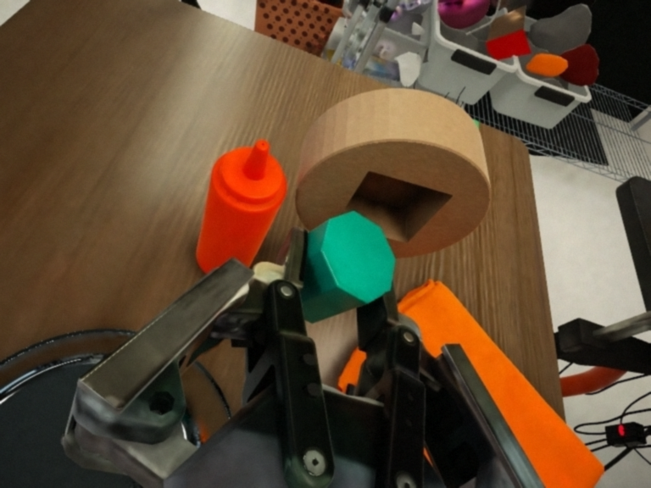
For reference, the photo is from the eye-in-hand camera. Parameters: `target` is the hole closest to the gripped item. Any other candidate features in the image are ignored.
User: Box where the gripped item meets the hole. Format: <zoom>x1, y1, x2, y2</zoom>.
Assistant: <zoom>190, 0, 570, 380</zoom>
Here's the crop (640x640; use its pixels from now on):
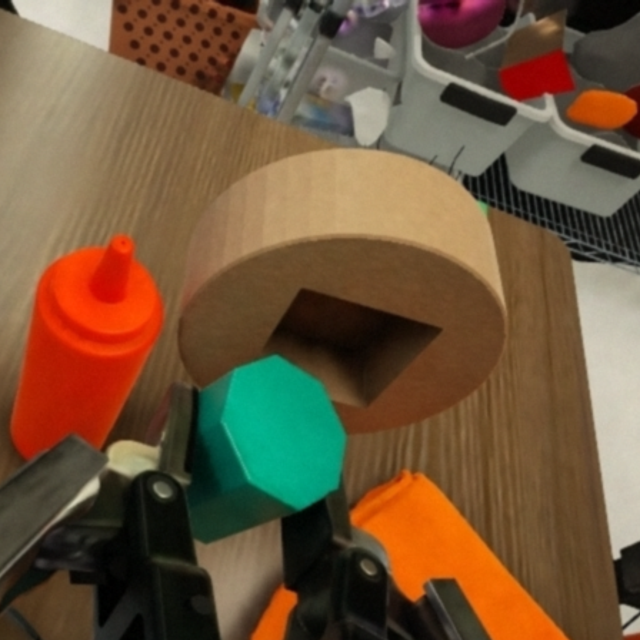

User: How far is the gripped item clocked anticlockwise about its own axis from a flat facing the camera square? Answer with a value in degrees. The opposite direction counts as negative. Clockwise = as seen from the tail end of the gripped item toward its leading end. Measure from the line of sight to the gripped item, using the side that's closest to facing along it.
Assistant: -31

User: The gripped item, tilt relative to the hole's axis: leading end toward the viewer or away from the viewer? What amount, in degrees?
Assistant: 1 degree away

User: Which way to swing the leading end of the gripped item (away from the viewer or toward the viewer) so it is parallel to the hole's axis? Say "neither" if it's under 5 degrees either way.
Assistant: neither

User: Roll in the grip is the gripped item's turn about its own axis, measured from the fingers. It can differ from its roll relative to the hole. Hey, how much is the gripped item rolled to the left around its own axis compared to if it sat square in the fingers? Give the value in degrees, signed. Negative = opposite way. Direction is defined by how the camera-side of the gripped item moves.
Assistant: -12
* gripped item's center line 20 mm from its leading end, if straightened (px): (249, 458)
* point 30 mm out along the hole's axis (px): (338, 445)

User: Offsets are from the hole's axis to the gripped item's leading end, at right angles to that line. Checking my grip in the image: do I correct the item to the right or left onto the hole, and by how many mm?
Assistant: Right, 23 mm

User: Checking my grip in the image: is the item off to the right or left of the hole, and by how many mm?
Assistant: Left, 23 mm
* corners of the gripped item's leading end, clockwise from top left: (188, 405), (273, 350), (326, 384), (237, 432)
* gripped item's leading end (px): (253, 395)

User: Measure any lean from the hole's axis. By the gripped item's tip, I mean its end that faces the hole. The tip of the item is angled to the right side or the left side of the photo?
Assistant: It is angled to the right side.

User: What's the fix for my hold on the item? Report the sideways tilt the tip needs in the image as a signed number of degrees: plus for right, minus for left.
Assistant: -7°
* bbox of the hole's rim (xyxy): [243, 287, 444, 408]
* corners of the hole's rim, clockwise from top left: (301, 287), (444, 328), (365, 408), (243, 378)
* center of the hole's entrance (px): (337, 355)
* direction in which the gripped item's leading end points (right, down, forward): [0.19, -0.83, 0.53]
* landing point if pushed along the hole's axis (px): (256, 350)
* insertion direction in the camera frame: [0.07, -0.84, 0.53]
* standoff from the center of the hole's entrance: 16 mm
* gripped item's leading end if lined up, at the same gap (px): (337, 400)

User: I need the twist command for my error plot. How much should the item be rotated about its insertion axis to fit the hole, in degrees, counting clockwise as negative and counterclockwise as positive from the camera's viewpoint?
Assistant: 18°
